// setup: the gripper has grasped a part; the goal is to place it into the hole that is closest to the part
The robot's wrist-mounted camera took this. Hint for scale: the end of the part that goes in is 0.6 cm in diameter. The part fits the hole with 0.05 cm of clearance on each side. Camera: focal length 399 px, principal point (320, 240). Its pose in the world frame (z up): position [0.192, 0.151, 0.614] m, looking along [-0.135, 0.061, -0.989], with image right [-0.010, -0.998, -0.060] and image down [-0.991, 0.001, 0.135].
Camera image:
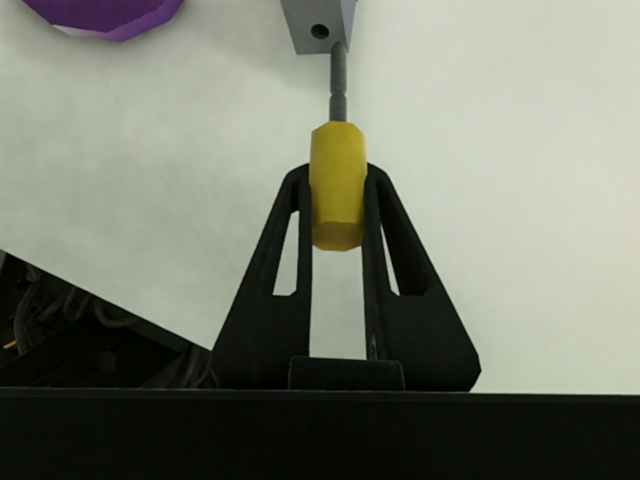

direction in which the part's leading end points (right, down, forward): [0.03, -0.88, 0.48]
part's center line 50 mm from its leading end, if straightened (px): (320, 161)
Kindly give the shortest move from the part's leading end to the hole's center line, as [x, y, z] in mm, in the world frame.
[2.0, 7.3, 2.1]
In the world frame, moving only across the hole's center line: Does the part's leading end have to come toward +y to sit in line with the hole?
yes
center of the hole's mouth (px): (319, 31)
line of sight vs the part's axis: 35°
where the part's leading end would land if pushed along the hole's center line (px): (339, 39)
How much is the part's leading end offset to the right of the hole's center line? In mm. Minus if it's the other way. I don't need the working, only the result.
7.7
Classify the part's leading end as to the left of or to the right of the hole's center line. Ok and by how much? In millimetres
right, 7.7 mm
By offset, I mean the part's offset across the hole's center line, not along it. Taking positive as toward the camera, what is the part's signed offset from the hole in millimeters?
-1.6 mm
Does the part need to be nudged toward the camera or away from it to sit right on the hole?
Toward it
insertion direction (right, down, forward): [0.13, -0.94, 0.32]
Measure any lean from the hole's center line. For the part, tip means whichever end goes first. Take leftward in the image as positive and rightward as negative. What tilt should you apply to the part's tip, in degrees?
-5°
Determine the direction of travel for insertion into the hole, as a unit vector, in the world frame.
[0.89, -0.12, -0.45]
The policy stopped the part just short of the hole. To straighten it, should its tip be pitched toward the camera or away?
Its tip should be pitched toward the camera.
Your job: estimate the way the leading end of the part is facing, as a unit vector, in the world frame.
[0.80, 0.00, -0.60]
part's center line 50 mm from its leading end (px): (337, 146)
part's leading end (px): (338, 44)
